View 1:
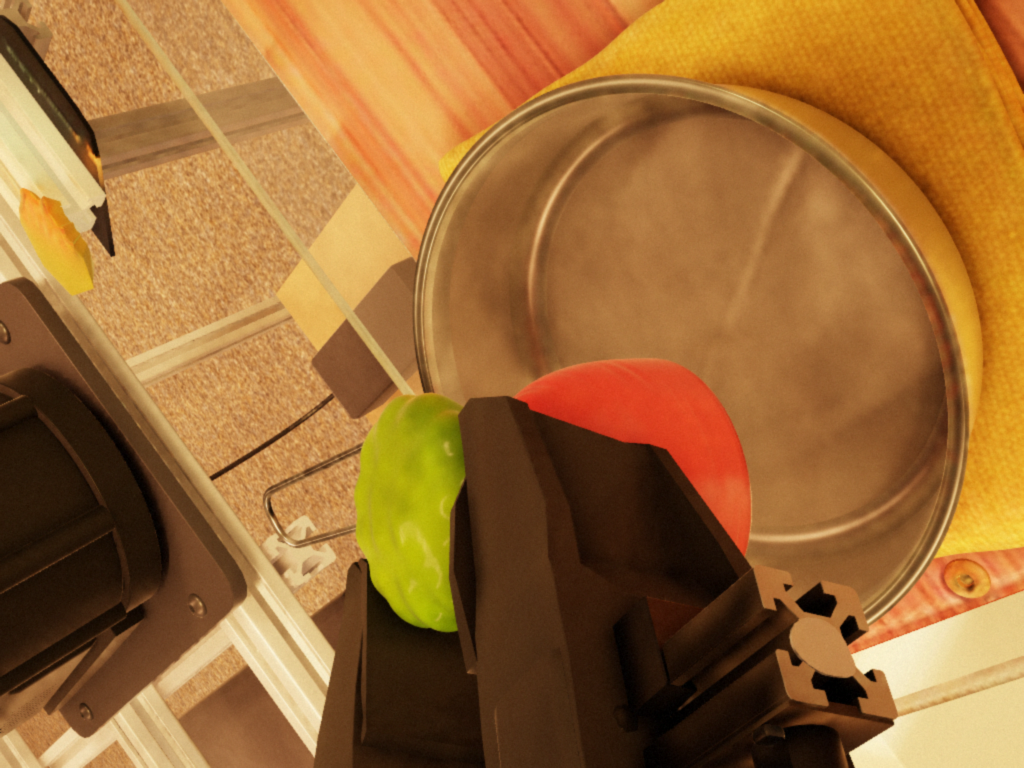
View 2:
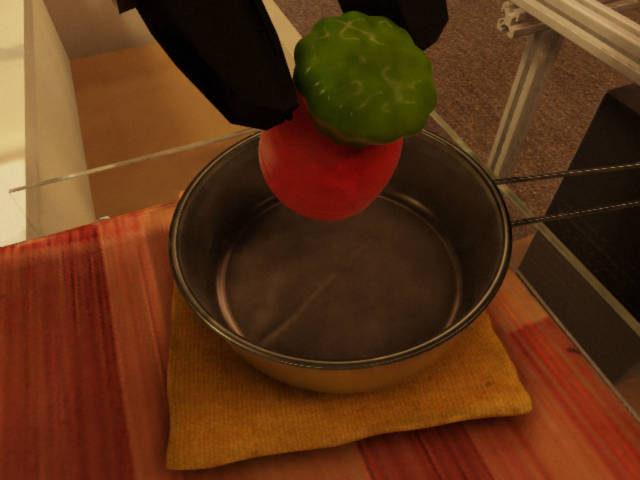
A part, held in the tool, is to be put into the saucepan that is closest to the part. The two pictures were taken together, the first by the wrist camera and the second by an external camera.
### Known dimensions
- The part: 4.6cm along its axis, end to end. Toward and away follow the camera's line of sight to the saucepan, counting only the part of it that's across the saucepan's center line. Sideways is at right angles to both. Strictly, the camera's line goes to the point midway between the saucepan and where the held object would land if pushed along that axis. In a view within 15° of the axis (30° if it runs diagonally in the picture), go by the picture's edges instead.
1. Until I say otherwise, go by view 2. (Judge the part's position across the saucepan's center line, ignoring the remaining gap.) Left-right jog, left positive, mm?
-4.9 mm
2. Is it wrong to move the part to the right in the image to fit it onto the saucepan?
No
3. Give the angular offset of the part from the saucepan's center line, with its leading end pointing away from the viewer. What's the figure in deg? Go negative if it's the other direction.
+22
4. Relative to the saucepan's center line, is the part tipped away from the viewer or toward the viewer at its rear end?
toward
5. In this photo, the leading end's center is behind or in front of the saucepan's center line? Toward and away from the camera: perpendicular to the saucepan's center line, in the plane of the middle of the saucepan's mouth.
behind
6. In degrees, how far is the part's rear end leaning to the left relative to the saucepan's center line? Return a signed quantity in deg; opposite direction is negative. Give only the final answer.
-14
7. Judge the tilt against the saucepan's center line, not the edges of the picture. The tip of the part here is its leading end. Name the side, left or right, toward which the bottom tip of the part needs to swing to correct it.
right
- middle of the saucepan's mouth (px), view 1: [650, 397]
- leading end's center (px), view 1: [662, 485]
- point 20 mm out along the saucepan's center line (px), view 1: [581, 452]
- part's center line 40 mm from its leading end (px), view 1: [424, 516]
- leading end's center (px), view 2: [321, 160]
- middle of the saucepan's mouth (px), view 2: [338, 212]
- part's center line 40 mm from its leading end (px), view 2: [365, 71]
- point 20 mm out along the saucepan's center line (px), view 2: [339, 158]
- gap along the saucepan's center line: 11.0 mm
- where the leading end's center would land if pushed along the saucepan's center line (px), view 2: [321, 188]
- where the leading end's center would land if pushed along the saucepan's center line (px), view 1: [697, 453]
